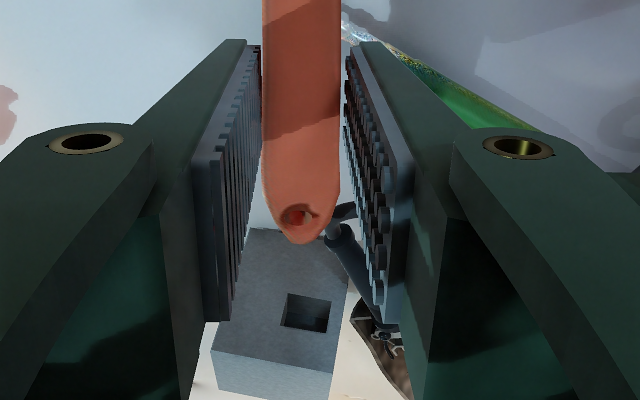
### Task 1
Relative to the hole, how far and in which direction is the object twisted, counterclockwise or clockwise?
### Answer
It's twisted 12° counterclockwise.
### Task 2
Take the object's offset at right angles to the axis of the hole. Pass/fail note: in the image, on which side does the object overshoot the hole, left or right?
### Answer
Left
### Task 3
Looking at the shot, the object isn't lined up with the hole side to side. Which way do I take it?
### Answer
Right
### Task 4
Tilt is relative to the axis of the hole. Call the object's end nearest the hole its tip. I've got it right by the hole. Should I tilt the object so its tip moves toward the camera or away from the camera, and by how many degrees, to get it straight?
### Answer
Tip toward the camera, 5°
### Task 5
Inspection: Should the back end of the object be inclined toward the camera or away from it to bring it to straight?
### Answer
The back end should be inclined 5° away from the camera.
